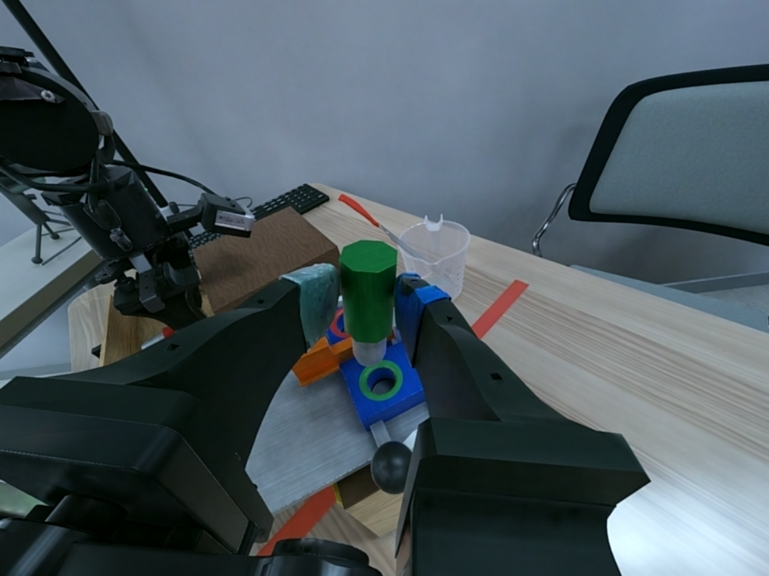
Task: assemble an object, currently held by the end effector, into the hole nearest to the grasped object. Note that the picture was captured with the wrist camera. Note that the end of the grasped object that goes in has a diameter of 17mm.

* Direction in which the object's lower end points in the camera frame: [-0.03, 0.77, 0.64]

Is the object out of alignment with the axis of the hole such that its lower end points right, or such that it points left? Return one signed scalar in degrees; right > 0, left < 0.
-12
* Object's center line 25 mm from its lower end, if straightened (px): [358, 325]
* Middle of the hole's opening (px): [380, 379]

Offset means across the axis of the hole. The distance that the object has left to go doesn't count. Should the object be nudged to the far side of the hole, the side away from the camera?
Yes

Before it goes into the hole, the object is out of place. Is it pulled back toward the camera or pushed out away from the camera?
Pulled back
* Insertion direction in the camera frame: [0.17, 0.72, 0.67]
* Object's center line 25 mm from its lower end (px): [369, 322]
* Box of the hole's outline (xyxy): [365, 365, 396, 394]
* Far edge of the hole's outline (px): [376, 366]
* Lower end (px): [369, 355]
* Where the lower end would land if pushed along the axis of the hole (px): [380, 385]
